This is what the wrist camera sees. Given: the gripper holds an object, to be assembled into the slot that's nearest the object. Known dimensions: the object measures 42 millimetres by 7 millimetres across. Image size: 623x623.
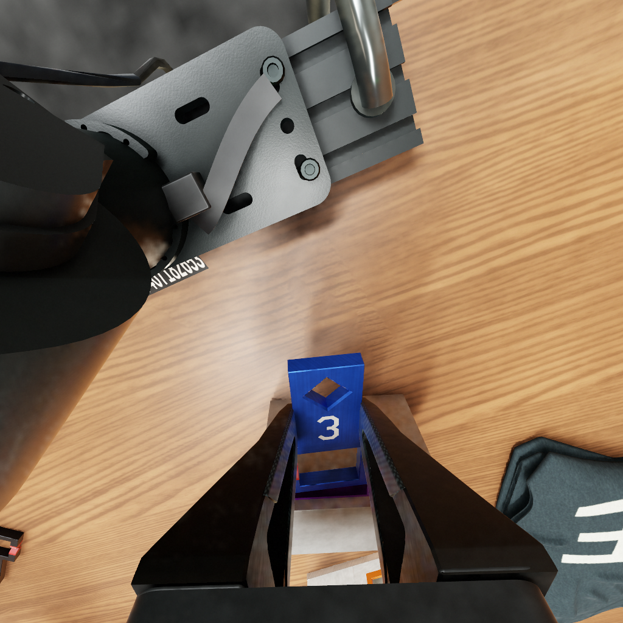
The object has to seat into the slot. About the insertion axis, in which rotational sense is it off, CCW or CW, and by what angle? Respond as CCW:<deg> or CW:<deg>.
CCW:3.7

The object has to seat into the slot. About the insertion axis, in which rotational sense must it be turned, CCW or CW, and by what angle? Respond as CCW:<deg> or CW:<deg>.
CW:3.7

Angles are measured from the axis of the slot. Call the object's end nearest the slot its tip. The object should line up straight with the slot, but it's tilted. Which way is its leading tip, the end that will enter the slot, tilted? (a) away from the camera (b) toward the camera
a

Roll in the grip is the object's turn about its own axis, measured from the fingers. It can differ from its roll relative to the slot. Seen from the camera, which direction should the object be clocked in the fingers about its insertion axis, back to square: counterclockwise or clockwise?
clockwise

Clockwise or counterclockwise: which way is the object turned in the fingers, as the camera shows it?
counterclockwise
